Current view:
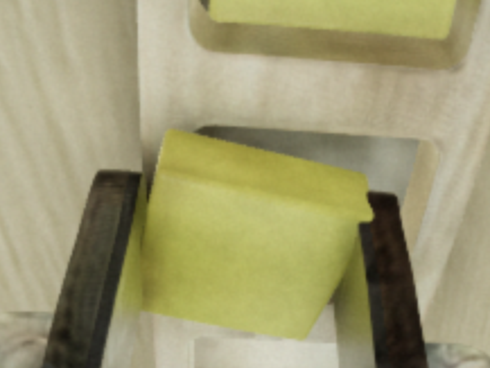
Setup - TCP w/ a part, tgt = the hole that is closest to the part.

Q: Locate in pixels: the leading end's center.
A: (243, 220)
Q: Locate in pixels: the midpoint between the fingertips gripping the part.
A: (245, 215)
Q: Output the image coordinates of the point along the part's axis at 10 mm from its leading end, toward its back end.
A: (241, 266)
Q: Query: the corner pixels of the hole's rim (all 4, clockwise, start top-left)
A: (187, 123), (446, 141), (395, 307), (186, 296)
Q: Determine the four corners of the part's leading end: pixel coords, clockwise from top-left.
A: (166, 123), (369, 170), (303, 296), (134, 261)
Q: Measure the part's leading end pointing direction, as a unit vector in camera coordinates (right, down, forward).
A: [0.02, -0.59, 0.81]
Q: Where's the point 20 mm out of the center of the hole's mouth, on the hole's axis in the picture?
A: (310, 321)
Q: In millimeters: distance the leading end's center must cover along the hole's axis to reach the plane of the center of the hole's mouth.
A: 1.0 mm
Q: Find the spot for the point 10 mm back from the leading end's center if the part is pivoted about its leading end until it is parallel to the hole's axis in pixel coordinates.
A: (241, 264)
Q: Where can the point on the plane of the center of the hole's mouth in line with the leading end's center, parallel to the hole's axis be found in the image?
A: (243, 216)
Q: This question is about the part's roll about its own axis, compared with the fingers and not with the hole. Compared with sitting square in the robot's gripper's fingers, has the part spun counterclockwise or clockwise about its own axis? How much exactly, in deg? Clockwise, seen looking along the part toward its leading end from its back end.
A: 12 degrees clockwise
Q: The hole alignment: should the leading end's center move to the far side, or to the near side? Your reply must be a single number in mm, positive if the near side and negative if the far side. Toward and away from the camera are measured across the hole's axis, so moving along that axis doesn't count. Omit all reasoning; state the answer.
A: -2.7
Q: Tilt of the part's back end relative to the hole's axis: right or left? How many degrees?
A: 0 degrees
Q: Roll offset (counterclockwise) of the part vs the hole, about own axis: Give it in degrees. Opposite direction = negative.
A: -12
